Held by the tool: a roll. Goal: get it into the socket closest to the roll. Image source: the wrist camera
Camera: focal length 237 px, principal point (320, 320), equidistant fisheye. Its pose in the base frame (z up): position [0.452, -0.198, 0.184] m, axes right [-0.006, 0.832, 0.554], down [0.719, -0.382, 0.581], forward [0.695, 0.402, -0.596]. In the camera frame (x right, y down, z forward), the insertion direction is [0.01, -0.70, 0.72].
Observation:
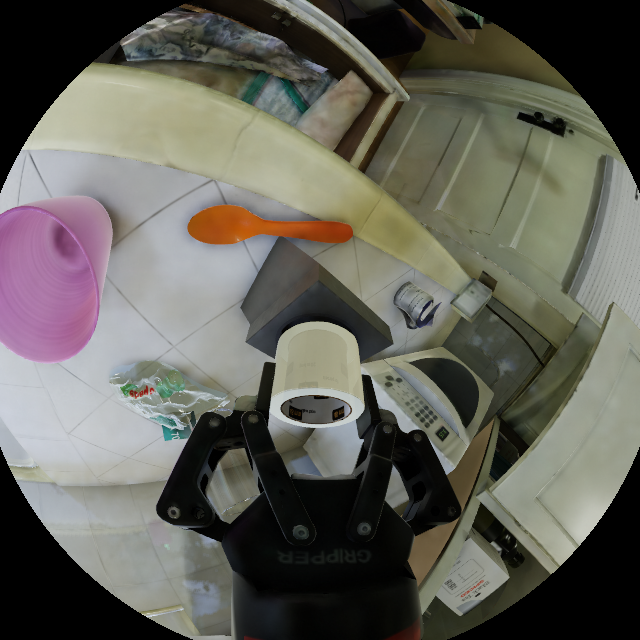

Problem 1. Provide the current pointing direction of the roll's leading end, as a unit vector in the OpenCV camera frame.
[0.01, -0.69, 0.72]

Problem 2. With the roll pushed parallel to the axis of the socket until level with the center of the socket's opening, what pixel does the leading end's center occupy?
(318, 336)

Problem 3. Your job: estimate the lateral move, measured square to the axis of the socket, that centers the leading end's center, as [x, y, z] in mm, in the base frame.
[8.8, -0.9, -0.6]

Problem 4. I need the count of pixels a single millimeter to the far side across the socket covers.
0.8

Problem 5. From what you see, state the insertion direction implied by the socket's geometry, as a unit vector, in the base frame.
[0.00, 0.57, -0.82]

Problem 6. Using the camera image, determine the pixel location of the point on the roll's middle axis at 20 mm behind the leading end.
(317, 373)

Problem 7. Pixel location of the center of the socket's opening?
(316, 343)

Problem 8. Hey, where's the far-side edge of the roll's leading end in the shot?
(317, 372)

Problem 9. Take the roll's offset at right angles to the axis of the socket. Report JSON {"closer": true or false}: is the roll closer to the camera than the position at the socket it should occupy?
{"closer": true}

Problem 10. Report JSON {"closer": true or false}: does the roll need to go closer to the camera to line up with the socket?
{"closer": false}

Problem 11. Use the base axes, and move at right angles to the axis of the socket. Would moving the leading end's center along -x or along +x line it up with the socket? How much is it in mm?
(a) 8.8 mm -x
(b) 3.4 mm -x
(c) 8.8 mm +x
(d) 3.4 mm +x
c

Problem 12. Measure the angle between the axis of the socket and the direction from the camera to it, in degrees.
50

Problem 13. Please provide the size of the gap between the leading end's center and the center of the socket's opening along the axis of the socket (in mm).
13.4

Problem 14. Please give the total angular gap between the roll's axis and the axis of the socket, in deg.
1
